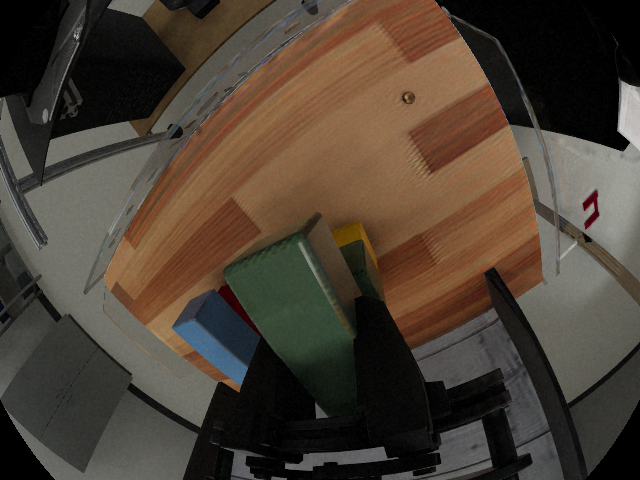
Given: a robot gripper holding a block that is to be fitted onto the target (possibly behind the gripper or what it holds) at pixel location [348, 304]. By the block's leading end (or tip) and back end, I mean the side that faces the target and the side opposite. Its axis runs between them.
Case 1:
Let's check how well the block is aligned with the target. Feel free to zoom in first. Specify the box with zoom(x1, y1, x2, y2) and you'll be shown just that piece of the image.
zoom(180, 120, 440, 380)
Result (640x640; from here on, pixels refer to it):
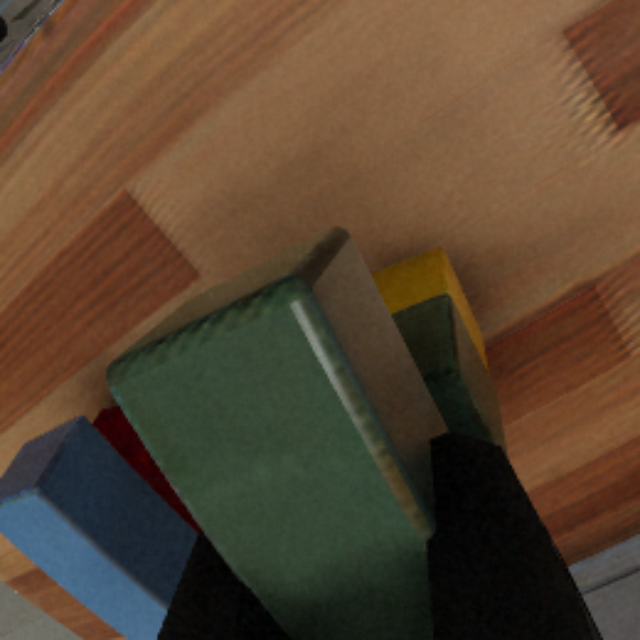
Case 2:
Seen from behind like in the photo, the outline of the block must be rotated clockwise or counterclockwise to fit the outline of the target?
counterclockwise
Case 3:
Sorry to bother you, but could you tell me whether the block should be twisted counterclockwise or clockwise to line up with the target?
Counterclockwise
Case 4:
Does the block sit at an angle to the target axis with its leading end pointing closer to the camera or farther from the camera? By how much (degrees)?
10.7° farther
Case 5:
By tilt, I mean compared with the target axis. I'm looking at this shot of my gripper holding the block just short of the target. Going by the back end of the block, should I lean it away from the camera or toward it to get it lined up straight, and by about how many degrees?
Away from the camera, 10.7°
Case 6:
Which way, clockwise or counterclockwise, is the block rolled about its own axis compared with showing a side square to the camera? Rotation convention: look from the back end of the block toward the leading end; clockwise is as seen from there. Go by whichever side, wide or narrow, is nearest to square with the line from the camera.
counterclockwise
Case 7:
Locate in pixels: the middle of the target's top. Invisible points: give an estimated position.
(415, 453)
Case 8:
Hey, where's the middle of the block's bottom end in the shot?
(384, 484)
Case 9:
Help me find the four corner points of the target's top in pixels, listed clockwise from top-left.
(305, 427), (453, 364), (519, 474), (384, 522)
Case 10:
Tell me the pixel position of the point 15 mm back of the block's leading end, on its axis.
(372, 539)
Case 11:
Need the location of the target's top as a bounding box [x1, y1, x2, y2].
[305, 364, 519, 522]
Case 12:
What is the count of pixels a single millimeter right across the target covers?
5.4
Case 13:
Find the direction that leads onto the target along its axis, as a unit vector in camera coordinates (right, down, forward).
[0.09, -0.47, 0.88]
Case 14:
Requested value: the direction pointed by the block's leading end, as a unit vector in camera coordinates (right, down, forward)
[0.17, -0.30, 0.94]
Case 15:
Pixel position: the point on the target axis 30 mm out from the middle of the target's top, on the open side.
(415, 587)
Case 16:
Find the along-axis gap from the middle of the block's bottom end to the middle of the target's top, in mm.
9
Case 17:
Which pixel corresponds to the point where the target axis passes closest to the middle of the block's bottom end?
(416, 486)
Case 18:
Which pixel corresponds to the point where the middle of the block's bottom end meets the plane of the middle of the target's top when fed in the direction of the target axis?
(385, 451)
